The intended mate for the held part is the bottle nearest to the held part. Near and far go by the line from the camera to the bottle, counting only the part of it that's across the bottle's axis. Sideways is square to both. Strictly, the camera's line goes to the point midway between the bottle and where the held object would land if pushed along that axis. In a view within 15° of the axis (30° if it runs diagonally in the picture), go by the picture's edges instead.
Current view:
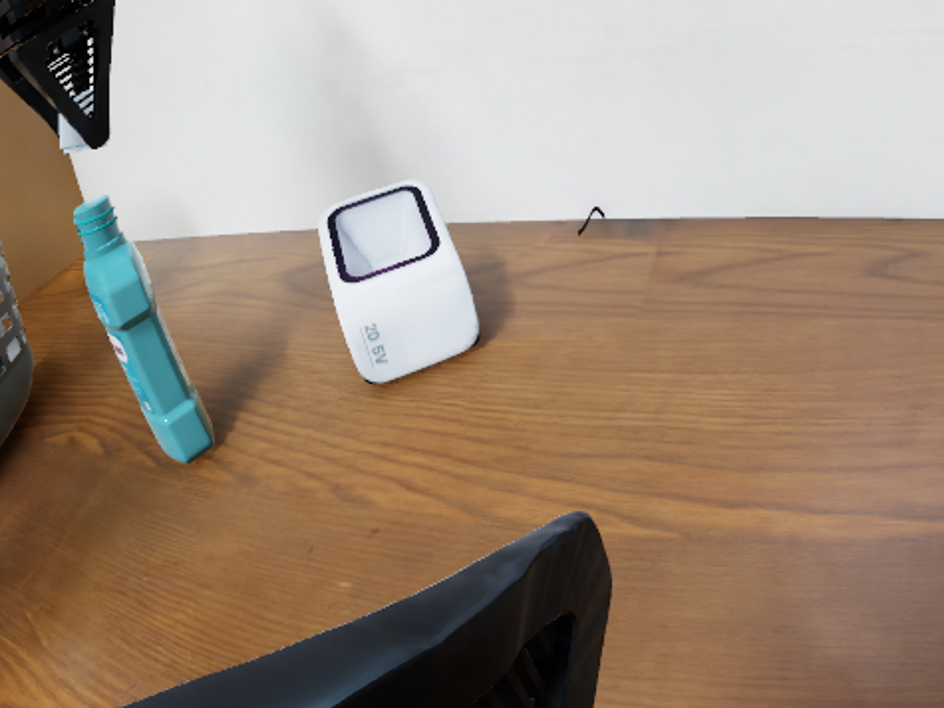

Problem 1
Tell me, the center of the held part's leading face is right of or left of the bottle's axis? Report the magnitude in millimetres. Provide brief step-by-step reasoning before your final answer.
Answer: Bottom at (85, 149), bottle at (90, 202)
Gap along the axis ≈ 29.7 mm
Pushed straight on, it lands at (99, 197)
Its miss has a component of 9.7 px right
Scale that way ≈ 1.52 px/mm
Offset = 9.7 / 1.52 = 6.4 mm
Answer: 6.4 mm right
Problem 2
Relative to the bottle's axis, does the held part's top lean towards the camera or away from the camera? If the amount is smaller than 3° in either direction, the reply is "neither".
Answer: Away
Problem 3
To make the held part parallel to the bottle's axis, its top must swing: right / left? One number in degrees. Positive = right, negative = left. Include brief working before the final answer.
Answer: Bottom at (85, 149)
30 mm back along its center line: (83, 96)
If it were straight, that would be at (72, 100)
The difference has a component of 11.1 px right
At about 1.56 px/mm, that's 11.1 / 1.56 = 7.1 mm
Its top leans asin(7.1 / 30) = 14° that way, so its bottom points left
Answer: -14
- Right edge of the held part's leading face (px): (107, 145)
